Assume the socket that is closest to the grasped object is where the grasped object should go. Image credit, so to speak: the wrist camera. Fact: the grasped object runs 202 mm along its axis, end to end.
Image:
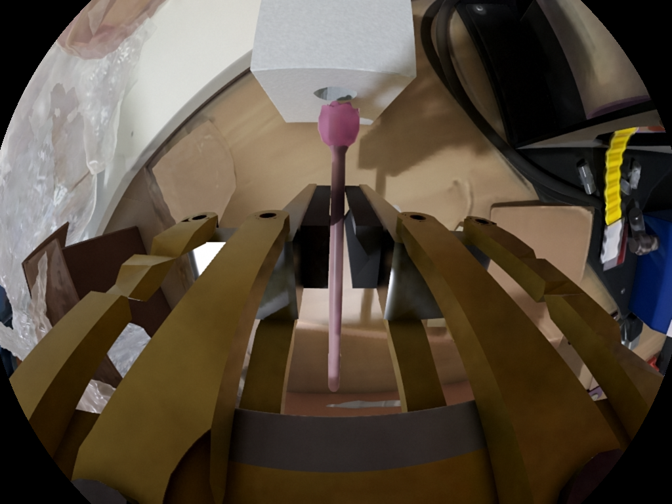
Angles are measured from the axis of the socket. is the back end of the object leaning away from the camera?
yes

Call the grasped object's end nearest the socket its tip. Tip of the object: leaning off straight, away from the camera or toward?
Toward

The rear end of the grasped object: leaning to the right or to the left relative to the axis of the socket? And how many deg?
1° right

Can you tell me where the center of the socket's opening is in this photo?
[335, 94]

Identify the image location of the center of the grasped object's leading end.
[339, 103]

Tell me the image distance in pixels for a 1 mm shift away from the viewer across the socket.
0.7

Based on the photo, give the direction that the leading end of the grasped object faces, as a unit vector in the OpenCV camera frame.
[0.02, -0.93, -0.38]

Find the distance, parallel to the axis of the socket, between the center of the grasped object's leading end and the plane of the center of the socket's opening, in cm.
0.44 cm

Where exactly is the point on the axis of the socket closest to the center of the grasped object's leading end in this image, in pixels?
[335, 102]

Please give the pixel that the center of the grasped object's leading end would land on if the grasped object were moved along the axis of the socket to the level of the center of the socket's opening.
[340, 95]
